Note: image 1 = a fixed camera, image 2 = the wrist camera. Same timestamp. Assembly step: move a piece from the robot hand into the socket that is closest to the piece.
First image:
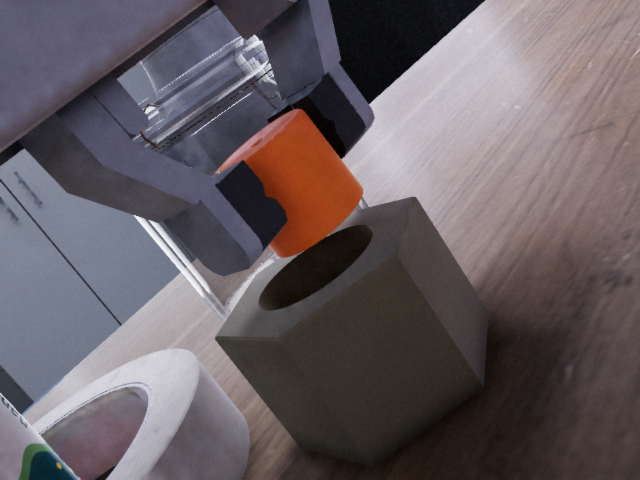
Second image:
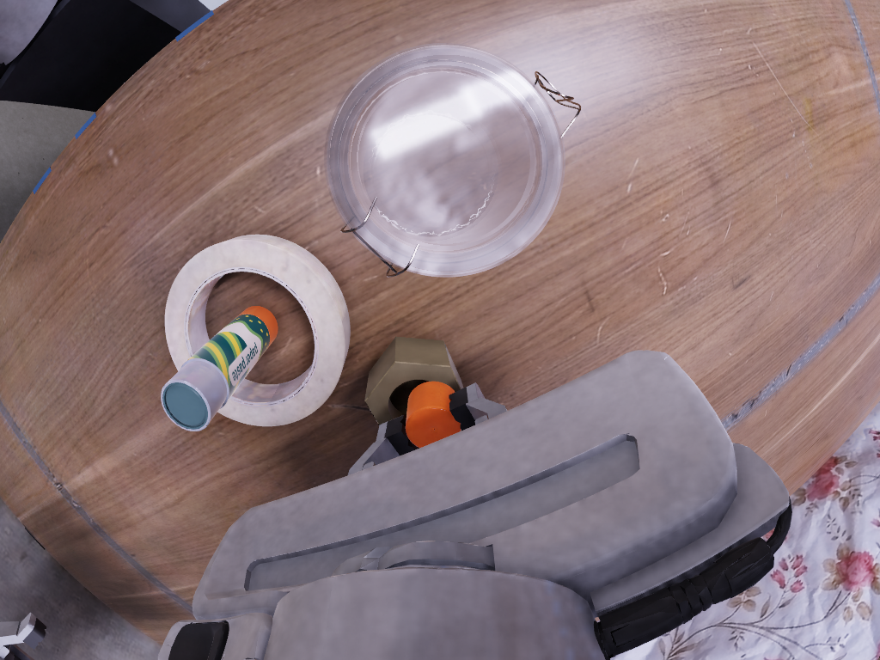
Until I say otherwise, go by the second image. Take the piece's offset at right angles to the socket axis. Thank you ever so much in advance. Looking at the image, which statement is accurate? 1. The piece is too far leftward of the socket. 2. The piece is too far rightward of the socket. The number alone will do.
2
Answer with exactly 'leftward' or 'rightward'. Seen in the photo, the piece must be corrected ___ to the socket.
leftward
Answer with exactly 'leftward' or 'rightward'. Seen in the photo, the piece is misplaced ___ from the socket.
rightward
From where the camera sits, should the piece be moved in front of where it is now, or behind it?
behind
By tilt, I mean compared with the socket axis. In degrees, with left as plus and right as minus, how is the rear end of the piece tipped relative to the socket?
+4°
